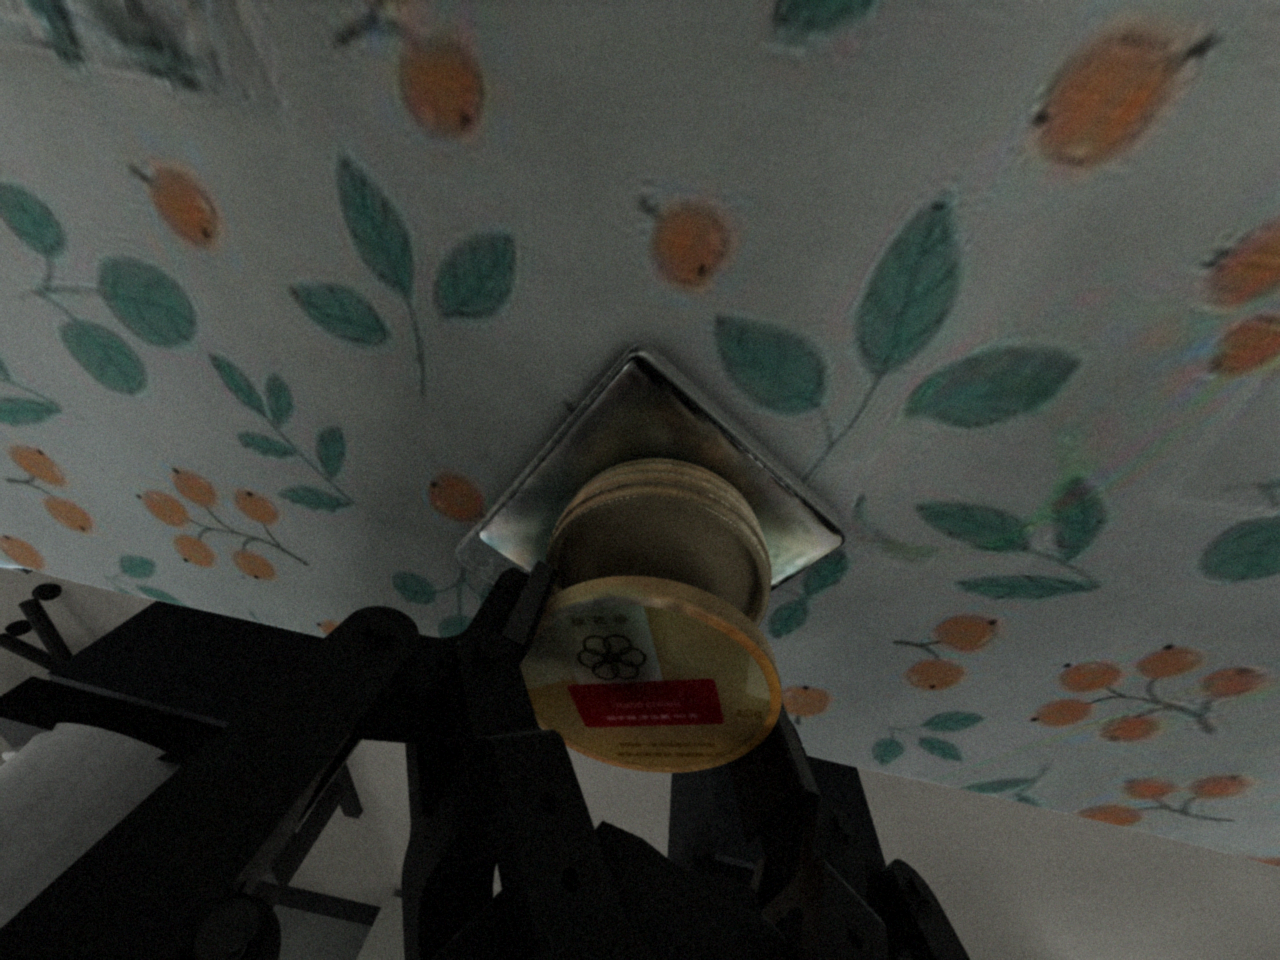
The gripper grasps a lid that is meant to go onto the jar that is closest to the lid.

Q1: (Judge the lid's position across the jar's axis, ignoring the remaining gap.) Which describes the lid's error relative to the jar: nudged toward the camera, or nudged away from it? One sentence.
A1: It's nudged away from the camera.
